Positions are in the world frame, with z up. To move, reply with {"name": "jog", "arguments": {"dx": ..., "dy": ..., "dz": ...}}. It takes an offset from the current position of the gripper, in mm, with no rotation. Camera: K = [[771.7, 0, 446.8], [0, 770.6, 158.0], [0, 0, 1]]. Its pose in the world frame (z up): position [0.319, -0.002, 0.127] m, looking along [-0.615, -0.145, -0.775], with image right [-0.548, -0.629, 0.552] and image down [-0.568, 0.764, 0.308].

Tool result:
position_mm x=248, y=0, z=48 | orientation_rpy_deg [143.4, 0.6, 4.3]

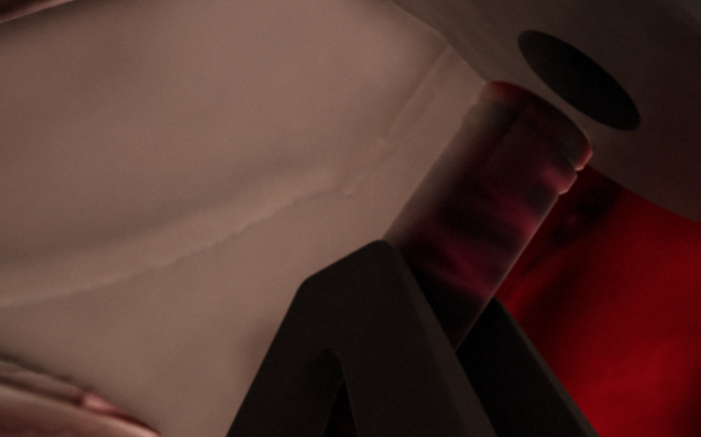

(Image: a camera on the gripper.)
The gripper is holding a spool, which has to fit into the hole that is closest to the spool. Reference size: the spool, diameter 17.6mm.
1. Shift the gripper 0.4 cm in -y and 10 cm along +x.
{"name": "jog", "arguments": {"dx": 100, "dy": -4, "dz": 0}}

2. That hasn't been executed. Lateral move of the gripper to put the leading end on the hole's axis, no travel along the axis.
{"name": "jog", "arguments": {"dx": 0, "dy": 0, "dz": 2}}
